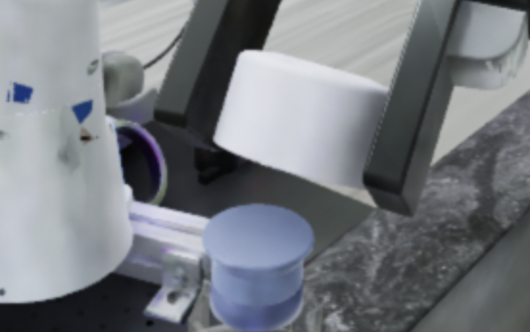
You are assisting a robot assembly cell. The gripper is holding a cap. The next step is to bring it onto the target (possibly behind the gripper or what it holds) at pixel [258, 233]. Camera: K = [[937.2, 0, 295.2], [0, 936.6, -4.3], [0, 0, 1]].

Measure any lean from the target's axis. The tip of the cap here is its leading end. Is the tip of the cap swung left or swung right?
It's swung left.
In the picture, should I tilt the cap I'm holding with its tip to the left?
No
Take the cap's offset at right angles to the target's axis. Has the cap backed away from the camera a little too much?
Yes
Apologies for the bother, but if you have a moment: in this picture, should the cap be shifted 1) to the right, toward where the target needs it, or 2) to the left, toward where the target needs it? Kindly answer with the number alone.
2
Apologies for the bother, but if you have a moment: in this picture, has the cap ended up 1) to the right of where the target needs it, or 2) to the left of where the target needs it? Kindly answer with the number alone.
1
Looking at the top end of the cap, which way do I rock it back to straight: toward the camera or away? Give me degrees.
Toward the camera, 23°
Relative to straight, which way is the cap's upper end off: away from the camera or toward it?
Its upper end is off away from the camera.
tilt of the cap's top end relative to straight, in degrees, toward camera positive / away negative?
-23°
